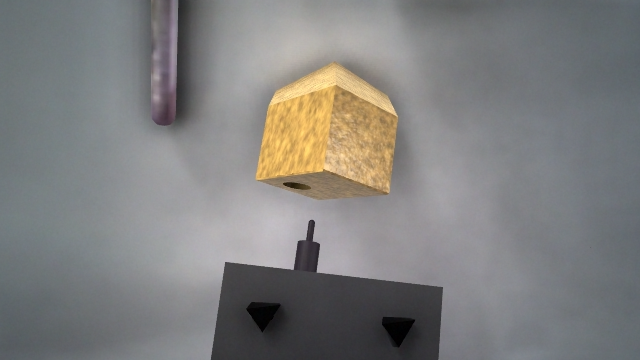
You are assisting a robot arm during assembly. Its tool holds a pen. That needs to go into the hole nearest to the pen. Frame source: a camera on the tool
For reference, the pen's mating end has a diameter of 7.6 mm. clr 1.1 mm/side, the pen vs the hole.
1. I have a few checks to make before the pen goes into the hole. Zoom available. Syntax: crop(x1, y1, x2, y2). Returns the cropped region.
crop(240, 170, 370, 300)
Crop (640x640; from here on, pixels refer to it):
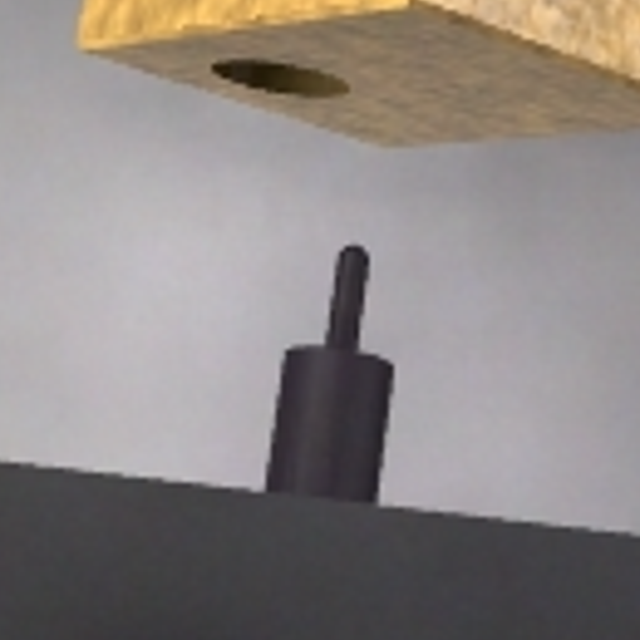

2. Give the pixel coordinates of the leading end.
[355, 245]

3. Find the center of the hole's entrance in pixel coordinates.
[281, 79]

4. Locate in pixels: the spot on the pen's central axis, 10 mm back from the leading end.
[335, 386]

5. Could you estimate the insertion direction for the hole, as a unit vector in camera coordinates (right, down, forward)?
[0.14, -0.96, 0.23]

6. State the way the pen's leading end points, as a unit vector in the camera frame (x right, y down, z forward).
[0.13, -0.93, 0.35]

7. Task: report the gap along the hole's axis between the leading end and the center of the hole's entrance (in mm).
11 mm

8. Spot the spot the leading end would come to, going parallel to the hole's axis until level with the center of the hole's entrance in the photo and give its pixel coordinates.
[377, 95]

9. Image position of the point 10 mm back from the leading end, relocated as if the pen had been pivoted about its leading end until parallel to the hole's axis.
[334, 388]

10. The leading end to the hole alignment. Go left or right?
left

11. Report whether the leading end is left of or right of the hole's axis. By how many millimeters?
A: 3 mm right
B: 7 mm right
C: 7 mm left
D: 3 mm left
B

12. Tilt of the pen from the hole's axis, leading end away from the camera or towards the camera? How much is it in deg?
away, 7.0°

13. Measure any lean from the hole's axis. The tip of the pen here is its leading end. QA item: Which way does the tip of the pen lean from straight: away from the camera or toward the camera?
The tip leans 7.0° away from the camera.

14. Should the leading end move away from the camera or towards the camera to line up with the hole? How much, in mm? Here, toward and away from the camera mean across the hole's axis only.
0 mm
